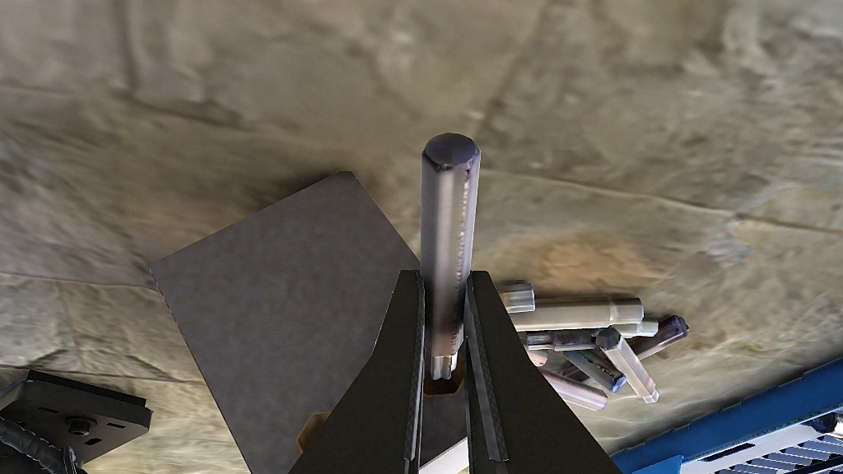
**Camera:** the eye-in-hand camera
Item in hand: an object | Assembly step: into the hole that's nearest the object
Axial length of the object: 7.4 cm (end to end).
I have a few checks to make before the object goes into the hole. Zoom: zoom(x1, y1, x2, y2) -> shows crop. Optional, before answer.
zoom(370, 290, 510, 430)
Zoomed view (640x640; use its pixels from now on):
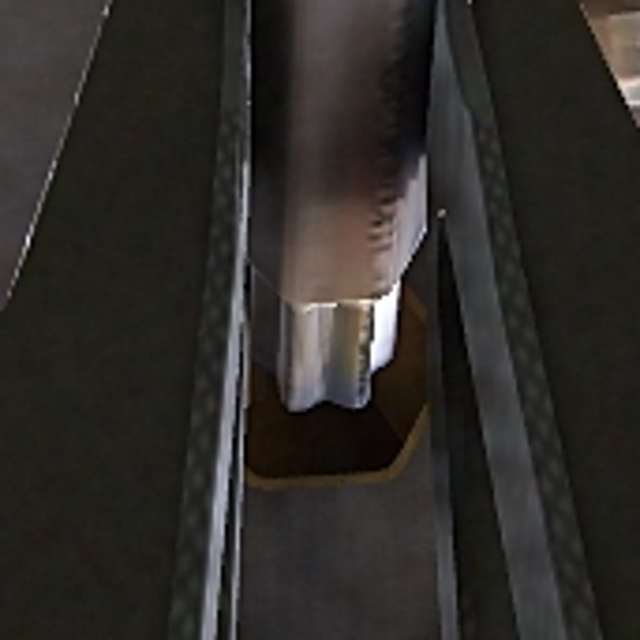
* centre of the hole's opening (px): (316,367)
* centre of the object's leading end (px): (321,359)
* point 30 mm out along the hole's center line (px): (324,129)
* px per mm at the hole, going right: 17.3
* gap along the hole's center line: 1.4 mm
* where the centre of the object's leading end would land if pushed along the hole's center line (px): (320,369)
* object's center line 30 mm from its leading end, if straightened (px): (329,118)
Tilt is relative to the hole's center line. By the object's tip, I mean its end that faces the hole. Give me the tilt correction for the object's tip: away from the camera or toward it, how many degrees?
Away from the camera, 9°
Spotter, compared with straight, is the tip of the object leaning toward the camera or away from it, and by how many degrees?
Toward the camera, 9°
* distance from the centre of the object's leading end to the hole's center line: 0.3 mm
